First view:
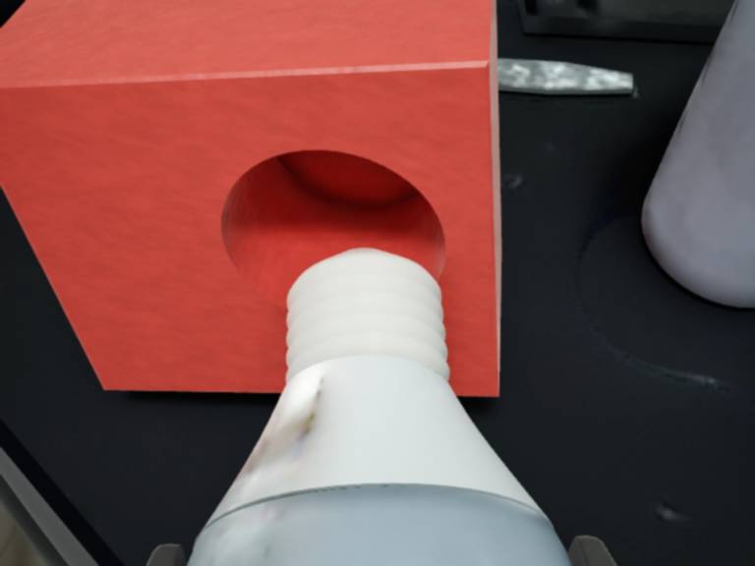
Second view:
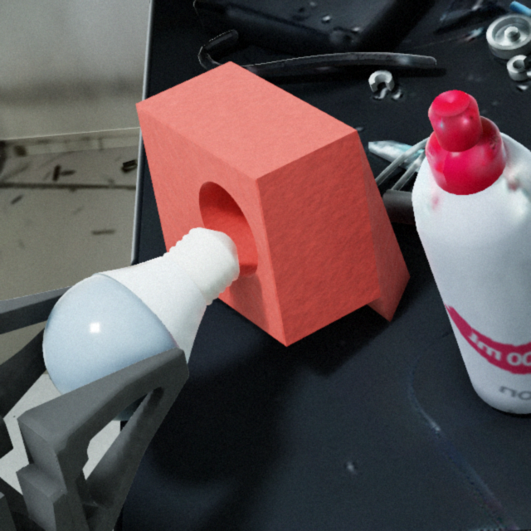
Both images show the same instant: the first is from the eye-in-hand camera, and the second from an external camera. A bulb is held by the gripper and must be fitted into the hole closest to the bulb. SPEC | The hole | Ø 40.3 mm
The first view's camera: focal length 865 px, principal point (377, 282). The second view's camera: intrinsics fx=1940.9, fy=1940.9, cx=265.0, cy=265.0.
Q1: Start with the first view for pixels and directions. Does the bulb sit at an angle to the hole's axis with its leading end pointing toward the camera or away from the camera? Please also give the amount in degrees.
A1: toward, 11 degrees
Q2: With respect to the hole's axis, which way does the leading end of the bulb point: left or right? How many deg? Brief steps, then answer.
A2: Leading end at (362, 264)
50 mm back along its center line: (375, 554)
If it were straight, that would be at (314, 519)
The difference has a component of 70.9 px right
At about 7.34 px/mm, that's 70.9 / 7.34 = 9.7 mm
Its back end leans asin(9.7 / 50) = 11° that way, so its leading end points left
=> left, 11 degrees
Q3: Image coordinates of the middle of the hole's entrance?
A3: (332, 245)
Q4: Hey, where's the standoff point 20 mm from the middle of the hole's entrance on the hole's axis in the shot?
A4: (313, 326)
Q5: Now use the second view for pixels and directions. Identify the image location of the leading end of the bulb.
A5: (227, 241)
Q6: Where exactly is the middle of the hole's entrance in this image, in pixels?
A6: (227, 229)
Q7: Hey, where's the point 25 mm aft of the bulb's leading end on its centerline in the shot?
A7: (182, 283)
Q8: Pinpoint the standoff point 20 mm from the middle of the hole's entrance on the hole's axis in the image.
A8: (184, 250)
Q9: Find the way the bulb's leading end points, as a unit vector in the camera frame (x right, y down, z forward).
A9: [0.68, -0.64, 0.37]
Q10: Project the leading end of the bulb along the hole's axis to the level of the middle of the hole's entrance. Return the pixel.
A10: (236, 237)
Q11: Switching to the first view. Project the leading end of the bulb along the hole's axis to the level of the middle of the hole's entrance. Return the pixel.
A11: (366, 248)
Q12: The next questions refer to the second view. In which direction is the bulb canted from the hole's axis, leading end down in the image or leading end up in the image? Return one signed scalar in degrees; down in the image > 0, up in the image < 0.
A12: -15
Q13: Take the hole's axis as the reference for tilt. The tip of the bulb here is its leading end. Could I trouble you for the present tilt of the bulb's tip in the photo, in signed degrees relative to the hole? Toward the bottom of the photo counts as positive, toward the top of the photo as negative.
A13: -15°
